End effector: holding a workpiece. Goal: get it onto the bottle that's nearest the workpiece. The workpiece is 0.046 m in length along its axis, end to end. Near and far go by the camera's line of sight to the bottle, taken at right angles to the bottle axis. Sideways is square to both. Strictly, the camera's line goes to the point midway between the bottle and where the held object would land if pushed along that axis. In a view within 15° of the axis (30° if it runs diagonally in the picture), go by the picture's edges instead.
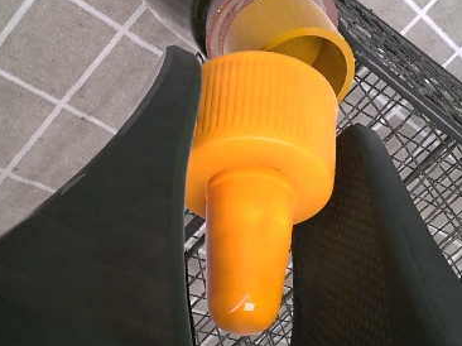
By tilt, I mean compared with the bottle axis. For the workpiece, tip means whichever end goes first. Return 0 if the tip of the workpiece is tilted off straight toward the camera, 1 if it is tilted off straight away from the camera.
0
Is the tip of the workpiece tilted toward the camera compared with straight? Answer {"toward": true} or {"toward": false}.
{"toward": true}
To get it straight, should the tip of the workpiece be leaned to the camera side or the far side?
Lean it 3.0° to the far side.
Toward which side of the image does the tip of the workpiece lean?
Right
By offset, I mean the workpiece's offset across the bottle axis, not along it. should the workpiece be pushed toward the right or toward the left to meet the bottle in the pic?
toward the right
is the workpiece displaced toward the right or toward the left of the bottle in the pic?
toward the left
